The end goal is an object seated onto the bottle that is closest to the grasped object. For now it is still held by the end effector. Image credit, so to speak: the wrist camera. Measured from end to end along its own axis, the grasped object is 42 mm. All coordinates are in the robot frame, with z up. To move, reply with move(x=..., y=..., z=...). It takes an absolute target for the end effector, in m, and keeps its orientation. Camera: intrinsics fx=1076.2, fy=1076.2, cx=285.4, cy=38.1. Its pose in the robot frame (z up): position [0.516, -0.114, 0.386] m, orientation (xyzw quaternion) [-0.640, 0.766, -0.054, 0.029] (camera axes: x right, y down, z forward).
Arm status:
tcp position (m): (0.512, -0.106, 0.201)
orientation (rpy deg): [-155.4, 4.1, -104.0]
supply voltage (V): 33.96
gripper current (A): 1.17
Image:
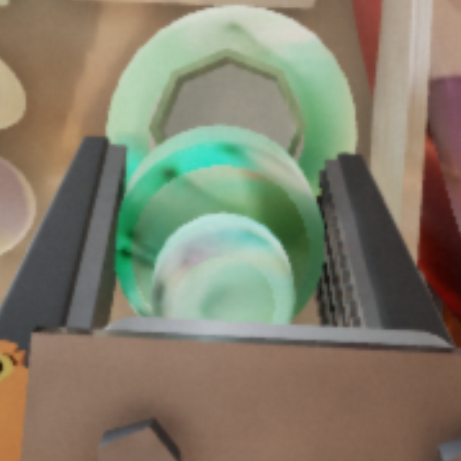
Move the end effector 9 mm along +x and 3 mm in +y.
move(x=0.521, y=-0.103, z=0.201)
